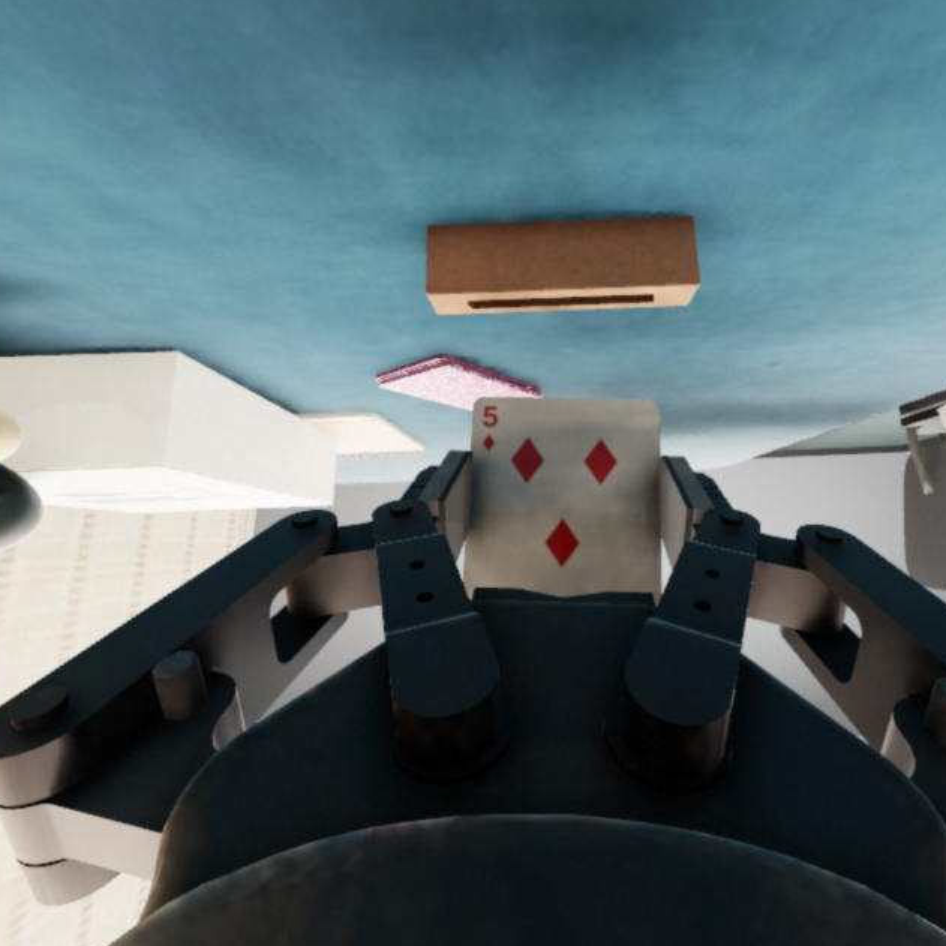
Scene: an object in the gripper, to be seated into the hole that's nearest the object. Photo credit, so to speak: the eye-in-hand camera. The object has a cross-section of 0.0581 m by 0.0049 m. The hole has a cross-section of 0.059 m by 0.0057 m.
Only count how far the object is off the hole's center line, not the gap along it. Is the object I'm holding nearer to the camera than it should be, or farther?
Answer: It's farther than it should be.
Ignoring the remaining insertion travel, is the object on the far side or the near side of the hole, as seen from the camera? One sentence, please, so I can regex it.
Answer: It is on the far side.
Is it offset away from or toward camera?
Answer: Away
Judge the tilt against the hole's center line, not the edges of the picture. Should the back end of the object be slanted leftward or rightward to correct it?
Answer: It should be slanted rightward.
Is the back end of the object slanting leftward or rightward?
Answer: It slants leftward.
